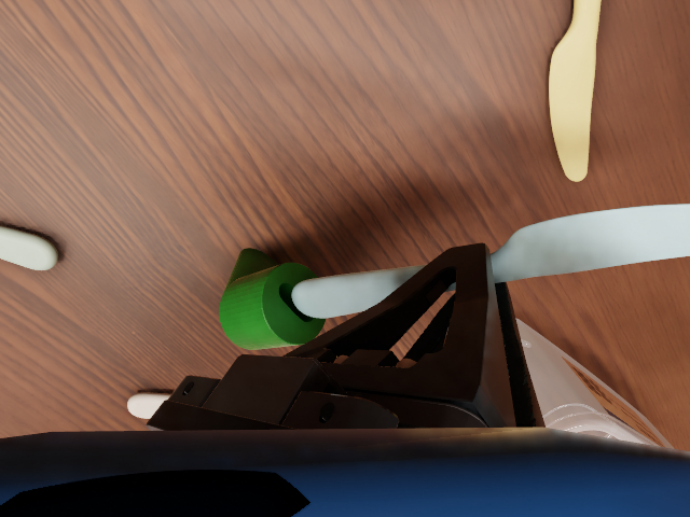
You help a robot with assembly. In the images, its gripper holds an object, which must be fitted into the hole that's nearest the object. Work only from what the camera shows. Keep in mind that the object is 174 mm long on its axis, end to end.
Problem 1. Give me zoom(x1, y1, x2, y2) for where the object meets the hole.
zoom(260, 230, 420, 390)
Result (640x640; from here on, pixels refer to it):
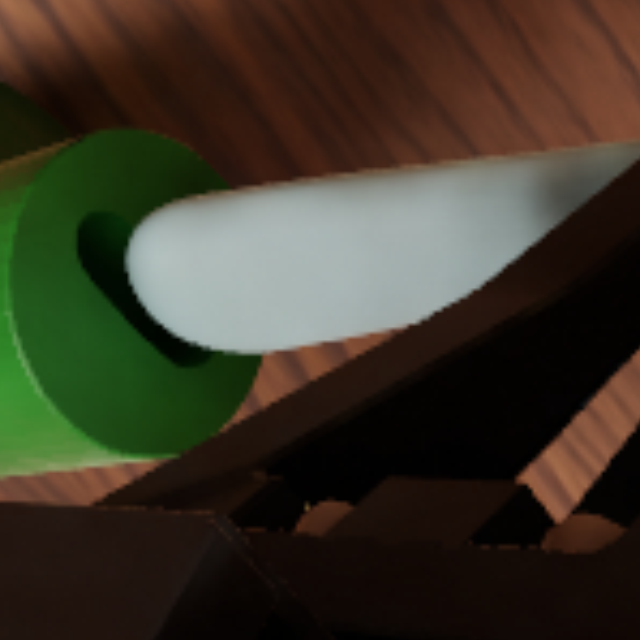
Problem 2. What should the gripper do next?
Tilt the object's tail end 2° toward the top of the picture and 10° nearer to the camera, pivoting on its leading end. Then guide it straight in.
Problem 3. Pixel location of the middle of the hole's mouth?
[147, 290]
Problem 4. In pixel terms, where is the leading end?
[146, 289]
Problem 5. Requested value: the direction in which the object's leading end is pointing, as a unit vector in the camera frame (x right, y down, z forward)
[-0.81, 0.18, 0.56]
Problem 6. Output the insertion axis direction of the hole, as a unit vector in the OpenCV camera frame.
[-0.69, 0.20, 0.70]
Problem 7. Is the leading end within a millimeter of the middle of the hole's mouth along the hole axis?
Yes
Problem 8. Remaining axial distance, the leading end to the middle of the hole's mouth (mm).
0.2 mm
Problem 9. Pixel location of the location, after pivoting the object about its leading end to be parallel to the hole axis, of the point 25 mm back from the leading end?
[289, 258]
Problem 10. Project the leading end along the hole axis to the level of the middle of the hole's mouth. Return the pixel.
[145, 290]
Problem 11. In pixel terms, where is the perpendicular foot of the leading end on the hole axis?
[148, 289]
